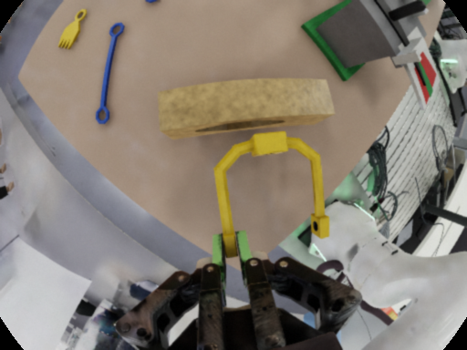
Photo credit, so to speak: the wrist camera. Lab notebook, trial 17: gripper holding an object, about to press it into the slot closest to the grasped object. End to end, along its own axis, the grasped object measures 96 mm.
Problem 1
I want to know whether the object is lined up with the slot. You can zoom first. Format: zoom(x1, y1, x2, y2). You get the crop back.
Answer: zoom(70, 60, 330, 320)
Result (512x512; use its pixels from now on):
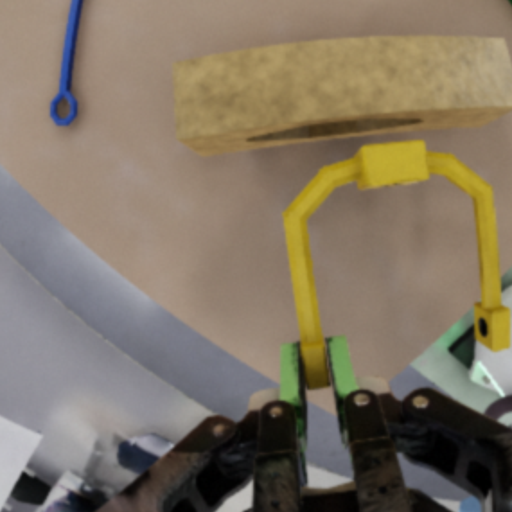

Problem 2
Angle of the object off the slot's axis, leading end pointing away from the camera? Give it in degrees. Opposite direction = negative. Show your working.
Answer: If it were straight, the object would be seen about 80° from end-on
It's seen about 82° from end-on
Its rear end leans 82 - 80 = 2° farther from the camera, so its leading end points closer to the camera
Answer: -2

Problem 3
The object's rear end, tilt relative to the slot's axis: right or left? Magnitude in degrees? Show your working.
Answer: Leading end at [386, 147]
50 mm back along its center line: [401, 264]
If it were straight, that would be at [402, 265]
The difference has a component of 0.6 px left
At about 2.35 px/mm, that's 0.6 / 2.35 = 0.3 mm
Its rear end leans asin(0.3 / 50) = 0° that way
Answer: 0°
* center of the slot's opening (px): [336, 128]
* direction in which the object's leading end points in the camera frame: [-0.13, -0.99, -0.04]
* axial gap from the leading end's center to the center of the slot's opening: 14.0 mm
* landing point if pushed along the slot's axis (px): [381, 115]
